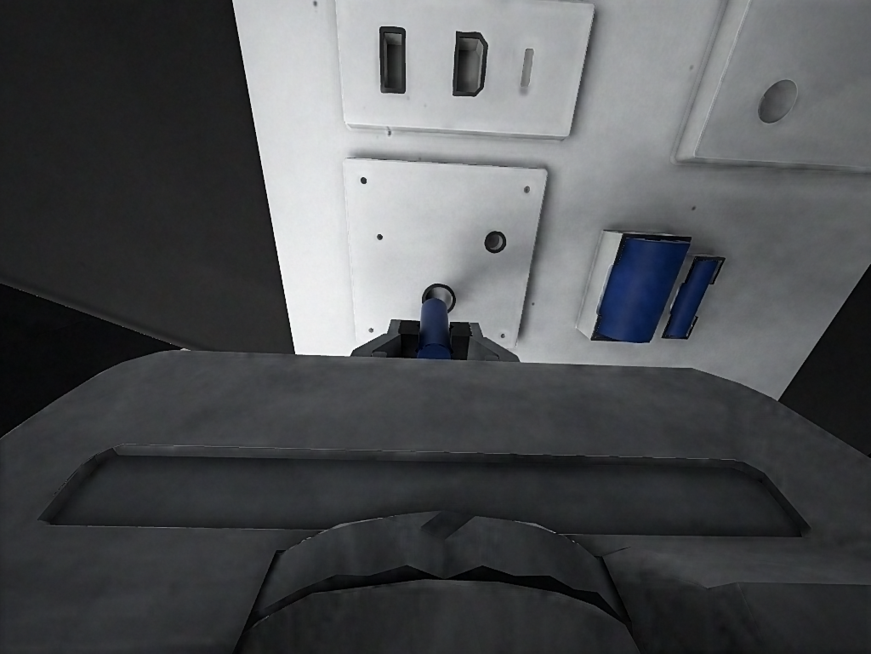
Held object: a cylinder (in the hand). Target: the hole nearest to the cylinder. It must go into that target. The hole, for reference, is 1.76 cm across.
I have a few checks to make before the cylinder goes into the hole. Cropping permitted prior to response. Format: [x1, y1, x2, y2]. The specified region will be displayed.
[380, 260, 490, 370]
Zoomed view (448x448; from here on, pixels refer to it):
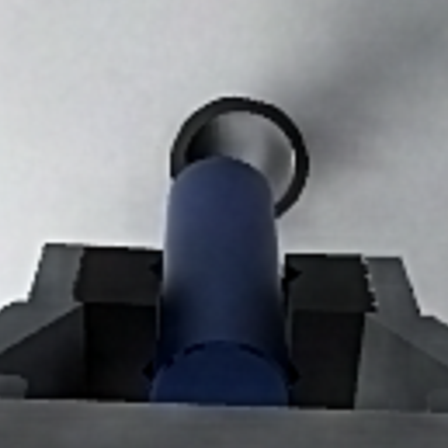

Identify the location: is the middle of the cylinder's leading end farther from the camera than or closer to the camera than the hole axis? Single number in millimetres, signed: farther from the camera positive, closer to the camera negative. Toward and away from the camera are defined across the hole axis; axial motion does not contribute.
3

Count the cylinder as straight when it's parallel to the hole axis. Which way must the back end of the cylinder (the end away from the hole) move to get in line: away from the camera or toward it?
Toward it

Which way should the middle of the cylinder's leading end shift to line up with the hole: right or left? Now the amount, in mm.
right, 3 mm

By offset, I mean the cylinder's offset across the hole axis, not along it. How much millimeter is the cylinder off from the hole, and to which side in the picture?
3 mm to the left

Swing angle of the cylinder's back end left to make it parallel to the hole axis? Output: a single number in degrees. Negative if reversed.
-0.2
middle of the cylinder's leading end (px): [220, 203]
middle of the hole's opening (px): [239, 166]
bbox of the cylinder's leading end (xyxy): [167, 155, 274, 250]
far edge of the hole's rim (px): [240, 218]
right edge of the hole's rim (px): [295, 164]
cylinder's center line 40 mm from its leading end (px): [221, 353]
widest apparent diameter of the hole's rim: 112 px
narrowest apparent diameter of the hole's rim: 106 px
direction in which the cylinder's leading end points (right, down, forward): [-0.01, -0.51, 0.86]
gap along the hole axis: 9 mm
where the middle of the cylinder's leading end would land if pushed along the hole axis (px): [220, 183]
